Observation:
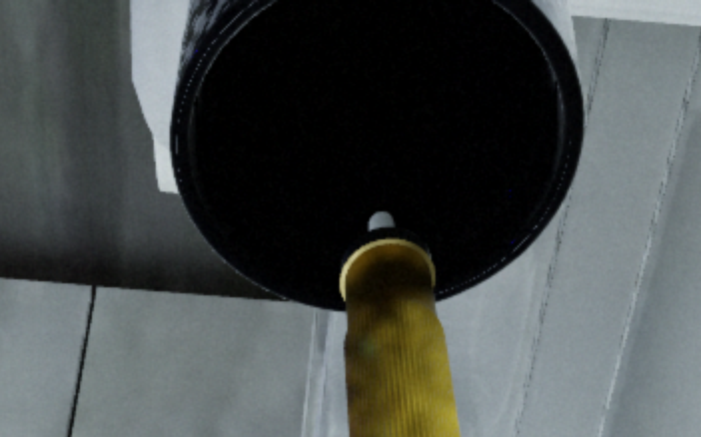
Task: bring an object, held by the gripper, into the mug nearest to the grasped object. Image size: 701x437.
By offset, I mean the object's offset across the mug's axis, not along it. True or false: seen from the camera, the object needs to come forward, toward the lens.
True
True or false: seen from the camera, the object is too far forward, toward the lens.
False
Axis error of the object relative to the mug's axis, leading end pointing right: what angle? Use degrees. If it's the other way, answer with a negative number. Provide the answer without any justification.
-3.2
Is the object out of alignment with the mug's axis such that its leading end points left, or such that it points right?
left
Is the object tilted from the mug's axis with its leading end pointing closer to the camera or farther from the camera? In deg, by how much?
farther, 7.5 degrees
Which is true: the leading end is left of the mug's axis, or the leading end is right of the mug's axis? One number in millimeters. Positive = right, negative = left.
2.0
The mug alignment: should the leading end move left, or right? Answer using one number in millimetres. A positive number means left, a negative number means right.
2.0
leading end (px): (381, 221)
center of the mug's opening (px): (372, 159)
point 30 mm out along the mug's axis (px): (371, 251)
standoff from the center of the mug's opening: 1.6 mm
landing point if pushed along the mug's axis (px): (381, 217)
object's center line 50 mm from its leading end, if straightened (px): (380, 382)
